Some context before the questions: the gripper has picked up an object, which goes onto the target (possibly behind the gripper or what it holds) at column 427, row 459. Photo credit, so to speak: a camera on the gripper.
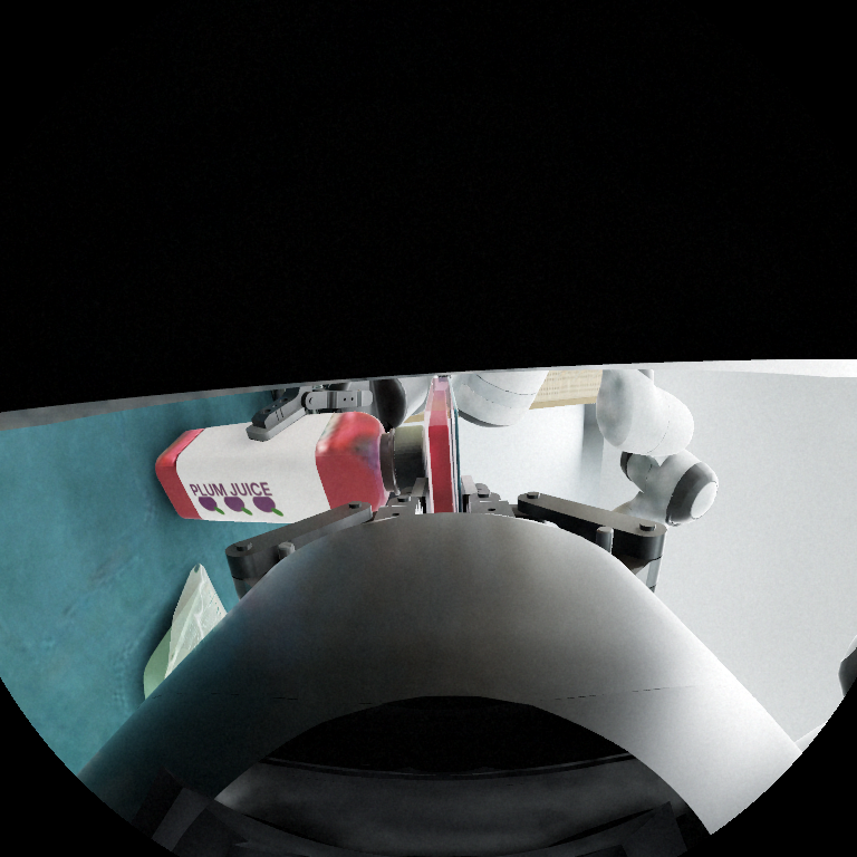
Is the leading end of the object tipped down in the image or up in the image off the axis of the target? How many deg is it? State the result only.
up, 1°

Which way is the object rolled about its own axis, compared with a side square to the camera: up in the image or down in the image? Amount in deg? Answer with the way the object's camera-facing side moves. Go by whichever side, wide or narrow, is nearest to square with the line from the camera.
down, 20°

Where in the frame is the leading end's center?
[433, 459]

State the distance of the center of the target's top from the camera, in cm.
21.1 cm

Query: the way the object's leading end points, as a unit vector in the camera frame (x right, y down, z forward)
[-1.00, 0.06, 0.05]

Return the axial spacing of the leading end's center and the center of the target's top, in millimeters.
3.9 mm

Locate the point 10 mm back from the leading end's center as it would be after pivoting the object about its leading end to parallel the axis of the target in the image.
[450, 458]

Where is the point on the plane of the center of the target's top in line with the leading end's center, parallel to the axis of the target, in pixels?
[427, 459]

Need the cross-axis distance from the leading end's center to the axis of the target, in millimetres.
0.4 mm
